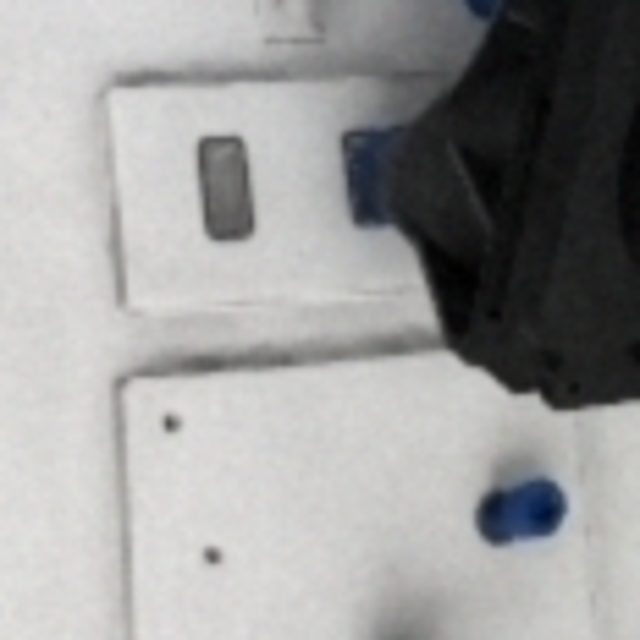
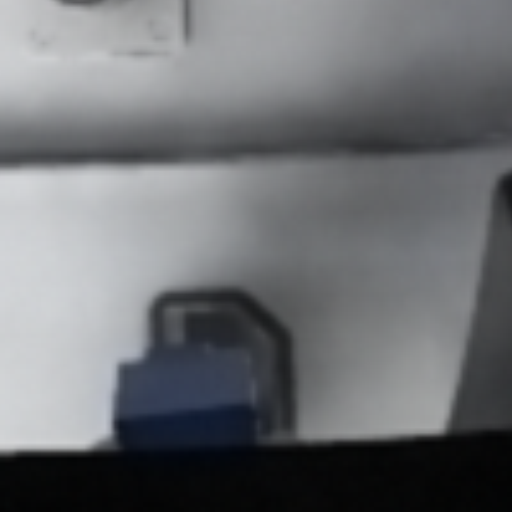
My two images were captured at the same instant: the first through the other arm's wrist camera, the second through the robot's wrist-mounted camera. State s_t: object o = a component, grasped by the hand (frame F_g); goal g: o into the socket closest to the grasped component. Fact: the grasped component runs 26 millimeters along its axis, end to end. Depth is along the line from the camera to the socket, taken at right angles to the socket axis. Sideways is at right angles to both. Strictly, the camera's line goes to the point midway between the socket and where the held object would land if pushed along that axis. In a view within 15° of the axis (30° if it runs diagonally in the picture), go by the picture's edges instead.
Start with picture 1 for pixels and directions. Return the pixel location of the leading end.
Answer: (370, 182)
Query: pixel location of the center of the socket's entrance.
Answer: (373, 178)
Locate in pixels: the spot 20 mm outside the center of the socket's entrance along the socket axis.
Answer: (411, 152)
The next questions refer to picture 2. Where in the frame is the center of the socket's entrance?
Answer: (219, 400)
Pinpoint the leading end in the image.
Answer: (196, 419)
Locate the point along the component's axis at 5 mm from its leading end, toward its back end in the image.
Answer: (197, 437)
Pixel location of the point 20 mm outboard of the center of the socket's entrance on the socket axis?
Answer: (201, 438)
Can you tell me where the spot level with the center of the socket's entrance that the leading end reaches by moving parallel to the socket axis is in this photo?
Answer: (198, 415)
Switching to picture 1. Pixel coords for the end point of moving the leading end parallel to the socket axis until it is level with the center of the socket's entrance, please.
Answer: (366, 185)
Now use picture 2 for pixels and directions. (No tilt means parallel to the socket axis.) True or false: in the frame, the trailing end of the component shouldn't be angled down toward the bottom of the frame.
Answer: True
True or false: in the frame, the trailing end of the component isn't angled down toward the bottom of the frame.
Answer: False
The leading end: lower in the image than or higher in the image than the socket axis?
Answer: lower
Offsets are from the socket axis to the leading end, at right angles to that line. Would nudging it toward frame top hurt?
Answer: No
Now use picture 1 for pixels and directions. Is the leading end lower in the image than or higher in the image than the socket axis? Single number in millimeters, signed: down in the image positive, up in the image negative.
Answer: 0.4
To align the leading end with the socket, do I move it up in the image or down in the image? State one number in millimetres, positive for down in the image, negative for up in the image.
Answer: -0.4
